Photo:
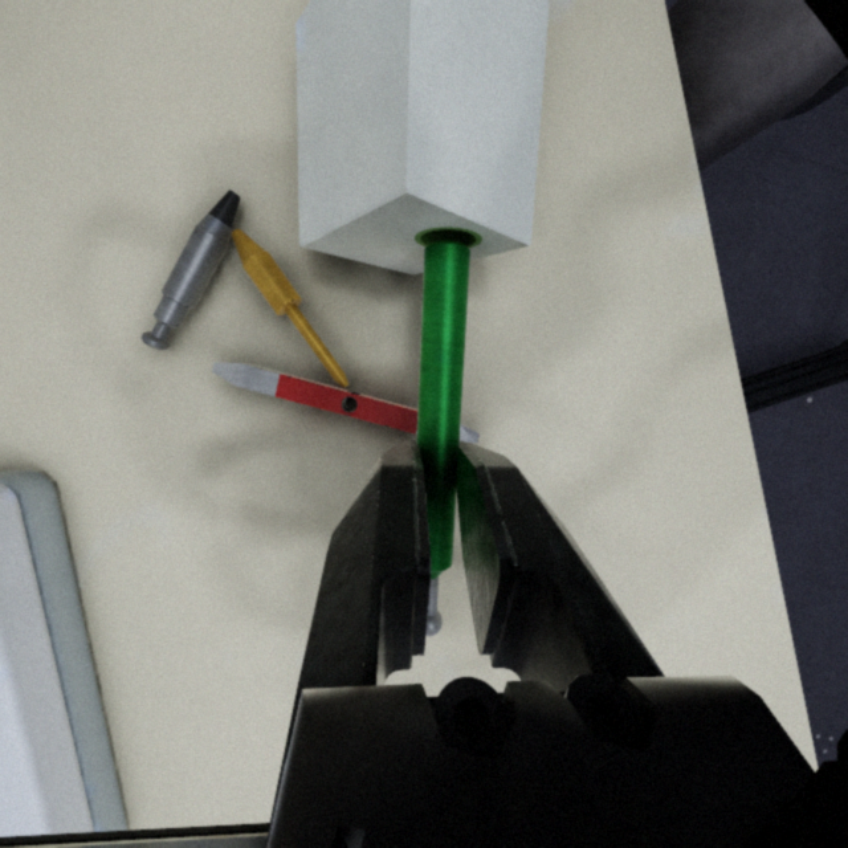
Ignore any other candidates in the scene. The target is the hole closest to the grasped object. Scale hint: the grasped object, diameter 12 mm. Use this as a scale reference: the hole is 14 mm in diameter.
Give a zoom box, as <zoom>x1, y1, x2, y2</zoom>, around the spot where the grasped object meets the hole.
<zoom>310, 150, 570, 410</zoom>
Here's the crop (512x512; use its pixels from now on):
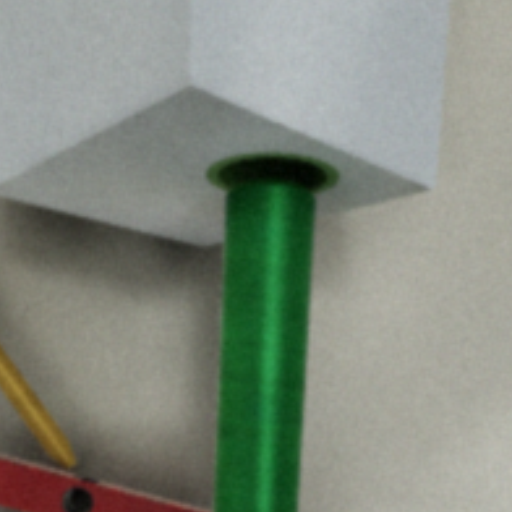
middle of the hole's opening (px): (272, 177)
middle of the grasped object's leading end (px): (271, 192)
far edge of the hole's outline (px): (271, 194)
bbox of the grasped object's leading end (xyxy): [225, 175, 316, 206]
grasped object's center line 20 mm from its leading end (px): (263, 347)
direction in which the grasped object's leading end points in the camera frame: [0.04, -0.99, -0.14]
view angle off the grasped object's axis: 72 deg
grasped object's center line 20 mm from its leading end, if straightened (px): (264, 348)
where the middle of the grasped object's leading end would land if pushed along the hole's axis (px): (271, 184)
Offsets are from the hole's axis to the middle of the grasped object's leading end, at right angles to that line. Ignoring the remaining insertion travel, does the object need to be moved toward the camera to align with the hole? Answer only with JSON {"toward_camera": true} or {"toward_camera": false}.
{"toward_camera": true}
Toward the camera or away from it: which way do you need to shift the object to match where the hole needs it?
Toward
